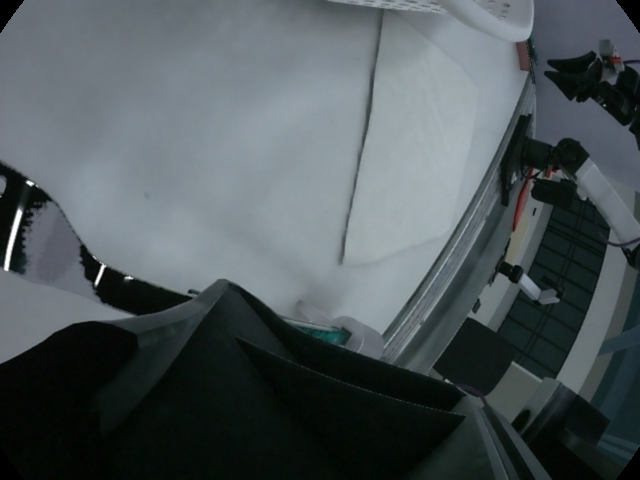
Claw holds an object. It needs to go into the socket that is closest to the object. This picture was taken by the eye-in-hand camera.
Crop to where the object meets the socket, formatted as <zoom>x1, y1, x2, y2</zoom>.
<zoom>280, 290, 380, 390</zoom>
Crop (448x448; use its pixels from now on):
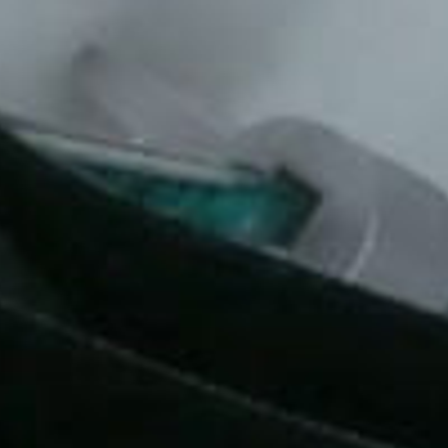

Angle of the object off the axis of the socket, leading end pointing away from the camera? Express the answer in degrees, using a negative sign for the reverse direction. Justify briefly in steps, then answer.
If it were straight, the object would be seen about 29° from end-on
It's seen about 22° from end-on
Its tail end leans 29 - 22 = 7° nearer to the camera, so its leading end points further from the camera
Final answer: +7

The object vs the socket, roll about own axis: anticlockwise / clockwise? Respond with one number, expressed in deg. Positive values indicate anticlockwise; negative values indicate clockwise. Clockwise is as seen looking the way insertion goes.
-3

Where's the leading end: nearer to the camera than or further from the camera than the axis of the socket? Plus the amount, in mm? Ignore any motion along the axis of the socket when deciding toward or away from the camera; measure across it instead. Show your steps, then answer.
Leading end at (260,214), socket at (277,214)
Gap along the axis ≈ 2.6 mm
Pushed straight in, it lands at (268,217)
Its miss has a component of 7.8 px further from the camera
Scale that way ≈ 6.0 px/mm
Offset = 7.8 / 6.0 = 1.3 mm
Final answer: 1.3 mm further

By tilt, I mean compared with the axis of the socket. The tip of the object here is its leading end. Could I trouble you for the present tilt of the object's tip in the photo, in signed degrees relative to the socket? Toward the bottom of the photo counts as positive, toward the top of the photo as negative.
-5°

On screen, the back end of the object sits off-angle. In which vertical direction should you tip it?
Up
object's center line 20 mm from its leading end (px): (202,207)
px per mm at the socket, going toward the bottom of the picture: 6.7
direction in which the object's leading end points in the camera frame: [0.44, 0.37, 0.82]
